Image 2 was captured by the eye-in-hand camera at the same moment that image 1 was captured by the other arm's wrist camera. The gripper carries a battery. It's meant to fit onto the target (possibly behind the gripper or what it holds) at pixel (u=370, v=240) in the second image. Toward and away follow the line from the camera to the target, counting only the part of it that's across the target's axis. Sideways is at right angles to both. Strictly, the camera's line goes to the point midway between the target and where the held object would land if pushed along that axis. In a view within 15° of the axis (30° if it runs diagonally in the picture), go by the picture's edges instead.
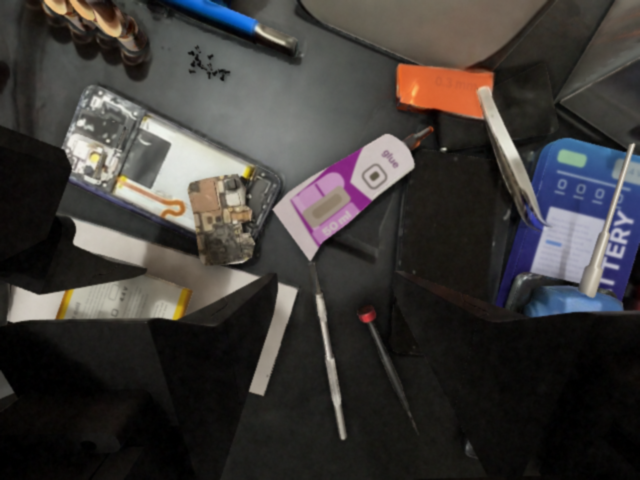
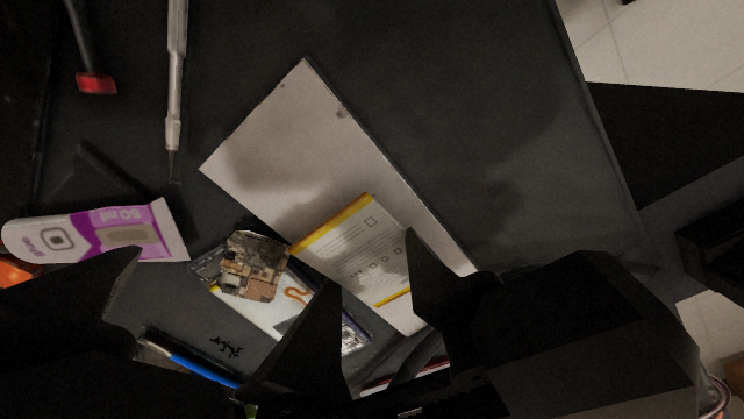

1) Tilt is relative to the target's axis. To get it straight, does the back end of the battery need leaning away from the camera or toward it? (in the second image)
Toward the camera
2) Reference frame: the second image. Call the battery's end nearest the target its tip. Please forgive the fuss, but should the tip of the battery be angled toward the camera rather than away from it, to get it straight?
No
